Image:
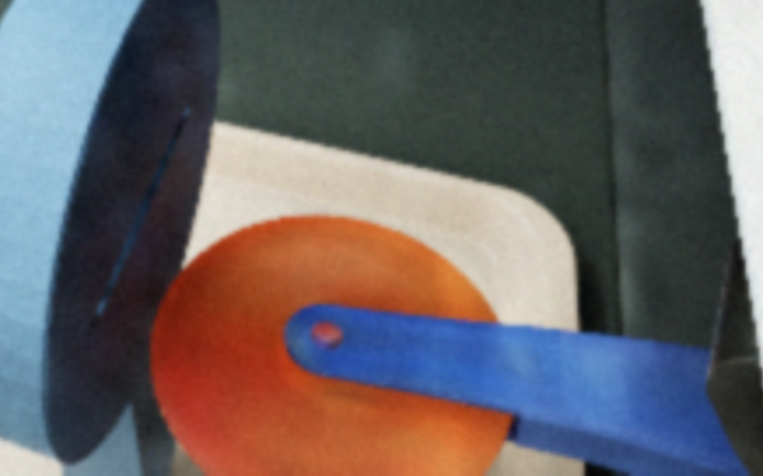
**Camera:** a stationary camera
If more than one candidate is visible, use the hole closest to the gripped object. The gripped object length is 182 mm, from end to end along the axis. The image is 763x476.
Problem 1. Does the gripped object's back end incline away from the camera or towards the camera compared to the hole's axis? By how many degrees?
2 degrees towards
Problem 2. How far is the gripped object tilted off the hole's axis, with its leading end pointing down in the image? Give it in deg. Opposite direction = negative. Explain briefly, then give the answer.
Leading end at (159, 307)
50 mm back along its center line: (449, 395)
If it were straight, that would be at (448, 399)
The difference has a component of 4.3 px up in the image
At about 6.24 px/mm, that's 4.3 / 6.24 = 0.7 mm
Its back end leans asin(0.7 / 50) = 1° that way, so its leading end points down in the image
So: +1
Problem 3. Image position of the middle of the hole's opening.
(145, 205)
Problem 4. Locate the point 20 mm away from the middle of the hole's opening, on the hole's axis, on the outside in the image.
(261, 238)
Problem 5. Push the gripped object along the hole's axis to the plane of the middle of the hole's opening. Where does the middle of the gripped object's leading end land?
(149, 304)
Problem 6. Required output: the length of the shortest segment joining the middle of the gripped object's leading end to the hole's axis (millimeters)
26.6
